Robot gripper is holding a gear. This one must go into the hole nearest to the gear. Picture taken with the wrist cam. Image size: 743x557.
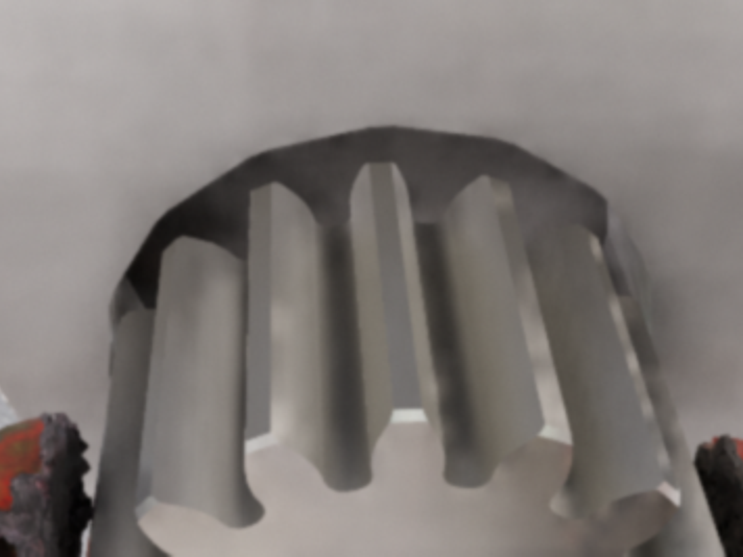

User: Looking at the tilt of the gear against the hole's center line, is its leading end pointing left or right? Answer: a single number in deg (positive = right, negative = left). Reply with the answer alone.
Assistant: 2

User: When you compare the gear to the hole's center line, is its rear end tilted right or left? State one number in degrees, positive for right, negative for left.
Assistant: -2

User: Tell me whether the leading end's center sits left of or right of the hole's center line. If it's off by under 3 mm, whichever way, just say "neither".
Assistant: neither

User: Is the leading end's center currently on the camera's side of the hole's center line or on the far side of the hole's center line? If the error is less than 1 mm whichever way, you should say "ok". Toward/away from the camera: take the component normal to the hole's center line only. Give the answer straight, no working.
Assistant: camera's side

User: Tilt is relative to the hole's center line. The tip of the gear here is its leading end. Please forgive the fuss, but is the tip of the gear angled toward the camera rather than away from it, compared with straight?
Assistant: No

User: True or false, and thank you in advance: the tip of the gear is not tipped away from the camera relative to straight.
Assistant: False
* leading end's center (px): (378, 375)
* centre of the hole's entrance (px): (380, 347)
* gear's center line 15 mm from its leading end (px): (392, 525)
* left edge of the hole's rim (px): (110, 381)
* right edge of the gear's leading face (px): (645, 347)
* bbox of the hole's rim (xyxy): [108, 129, 650, 524]
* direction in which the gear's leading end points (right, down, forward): [0.00, -0.51, 0.86]
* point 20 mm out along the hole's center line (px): (407, 547)
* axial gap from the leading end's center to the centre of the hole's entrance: 5.2 mm
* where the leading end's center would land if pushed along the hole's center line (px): (372, 329)
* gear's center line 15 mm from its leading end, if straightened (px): (399, 531)
